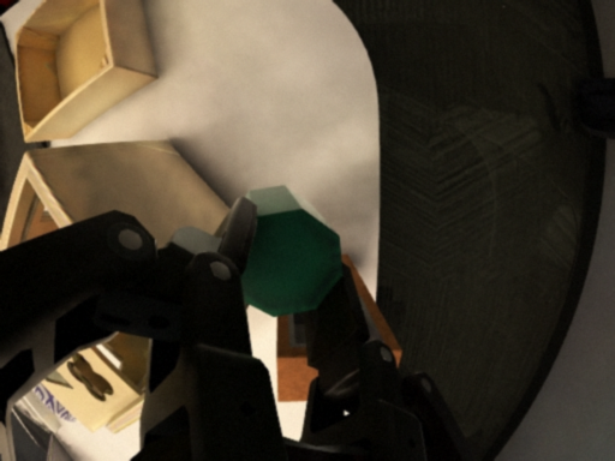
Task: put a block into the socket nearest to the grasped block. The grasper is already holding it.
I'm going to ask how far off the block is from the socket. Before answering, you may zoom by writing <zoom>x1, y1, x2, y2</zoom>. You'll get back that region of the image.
<zoom>160, 80, 540, 460</zoom>
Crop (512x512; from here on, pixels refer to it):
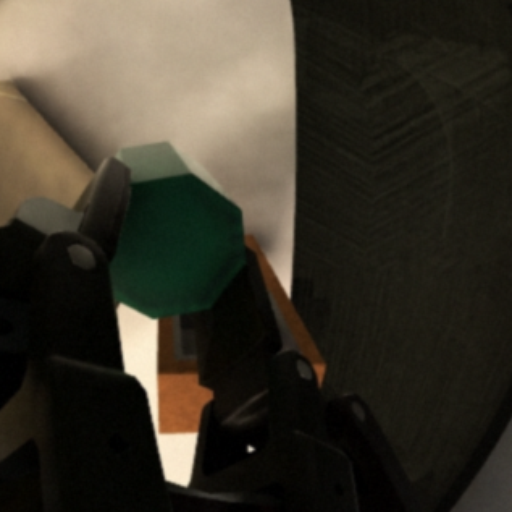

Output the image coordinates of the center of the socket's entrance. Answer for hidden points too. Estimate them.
(230, 321)

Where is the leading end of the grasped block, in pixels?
(171, 277)

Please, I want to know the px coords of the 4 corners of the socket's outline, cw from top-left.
(177, 295), (266, 293), (292, 350), (182, 355)

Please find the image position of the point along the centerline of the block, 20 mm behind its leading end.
(162, 217)

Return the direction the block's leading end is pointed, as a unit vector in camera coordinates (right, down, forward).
[0.10, 0.93, 0.36]

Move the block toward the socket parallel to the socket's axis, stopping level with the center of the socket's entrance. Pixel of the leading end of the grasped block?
(170, 352)

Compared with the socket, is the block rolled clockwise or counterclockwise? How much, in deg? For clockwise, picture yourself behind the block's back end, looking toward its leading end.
7° counterclockwise

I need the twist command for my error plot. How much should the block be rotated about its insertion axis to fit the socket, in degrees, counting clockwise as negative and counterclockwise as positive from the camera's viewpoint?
-7°

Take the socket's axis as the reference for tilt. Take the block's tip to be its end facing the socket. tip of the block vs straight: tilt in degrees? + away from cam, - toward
+5°

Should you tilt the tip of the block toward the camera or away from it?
toward

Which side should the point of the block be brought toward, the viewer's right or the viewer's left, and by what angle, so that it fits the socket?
The viewer's left, 7°

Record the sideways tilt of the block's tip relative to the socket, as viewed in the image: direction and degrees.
Right, 7°

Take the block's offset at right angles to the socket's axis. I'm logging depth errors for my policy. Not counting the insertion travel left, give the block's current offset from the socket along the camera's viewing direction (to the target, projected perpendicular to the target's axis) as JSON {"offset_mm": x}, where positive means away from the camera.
{"offset_mm": -22}

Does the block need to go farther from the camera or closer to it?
Farther from the camera, by 22 mm.
